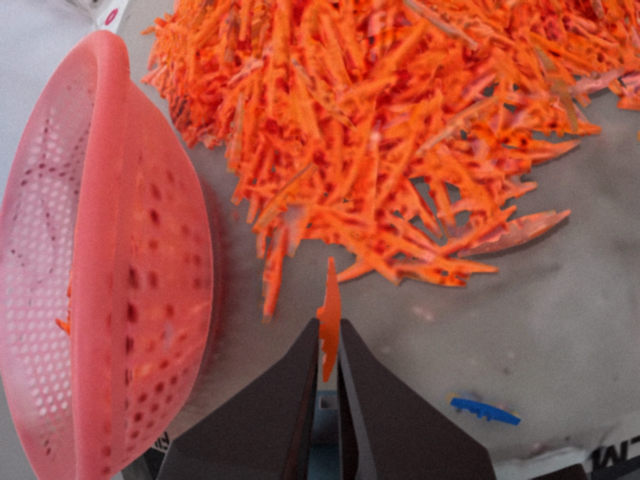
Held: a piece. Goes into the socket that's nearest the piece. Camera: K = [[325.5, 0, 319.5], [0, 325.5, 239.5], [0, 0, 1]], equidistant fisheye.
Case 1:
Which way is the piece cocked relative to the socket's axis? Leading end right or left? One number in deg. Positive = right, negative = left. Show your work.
Leading end at (325, 378)
30 mm back along its center line: (330, 309)
If it were straight, that would be at (324, 308)
The difference has a component of 6.2 px right
At about 2.88 px/mm, that's 6.2 / 2.88 = 2.2 mm
Its back end leans asin(2.2 / 30) = 4° that way, so its leading end points left
=> -4

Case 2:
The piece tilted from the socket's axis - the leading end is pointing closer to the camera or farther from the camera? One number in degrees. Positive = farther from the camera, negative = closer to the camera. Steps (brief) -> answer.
If it were straight, the piece would be seen about 53° from end-on
It's seen about 53° from end-on
Its back end leans 53 - 53 = 0°
=> 0
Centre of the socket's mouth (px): (333, 402)
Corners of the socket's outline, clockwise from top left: (320, 396), (346, 395), (347, 408), (320, 408)
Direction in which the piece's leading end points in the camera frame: [-0.05, 0.98, 0.22]
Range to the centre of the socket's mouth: 13.7 cm
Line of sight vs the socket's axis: 49°
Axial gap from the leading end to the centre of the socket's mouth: 12.6 mm
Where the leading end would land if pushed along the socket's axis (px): (325, 402)
